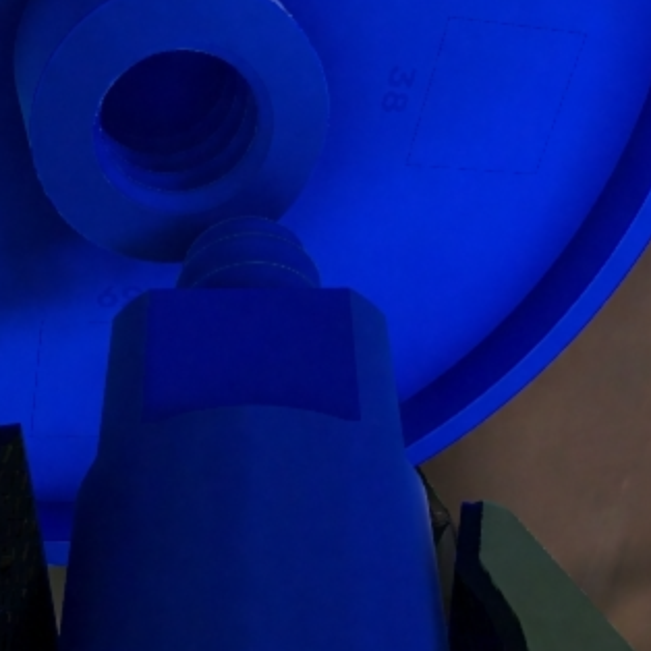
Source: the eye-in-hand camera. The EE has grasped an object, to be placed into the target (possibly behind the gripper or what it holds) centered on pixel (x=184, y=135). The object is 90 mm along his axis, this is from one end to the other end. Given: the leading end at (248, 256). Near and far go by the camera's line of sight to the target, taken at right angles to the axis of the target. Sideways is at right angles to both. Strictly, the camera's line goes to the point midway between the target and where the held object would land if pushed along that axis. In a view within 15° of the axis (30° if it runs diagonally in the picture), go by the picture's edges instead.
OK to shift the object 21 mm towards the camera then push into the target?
Not yet. Tilt the object's back end 16° right and 4° towards the camera, pivoting on its leading end. Then make that move, and push it straight in.

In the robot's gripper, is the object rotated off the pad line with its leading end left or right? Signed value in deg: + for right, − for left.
1
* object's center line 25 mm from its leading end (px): (250, 375)
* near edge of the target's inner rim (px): (145, 56)
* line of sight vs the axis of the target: 27°
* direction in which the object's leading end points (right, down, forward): [-0.02, -0.74, 0.68]
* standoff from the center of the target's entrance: 4 mm
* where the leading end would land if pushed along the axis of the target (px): (241, 243)
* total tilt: 17°
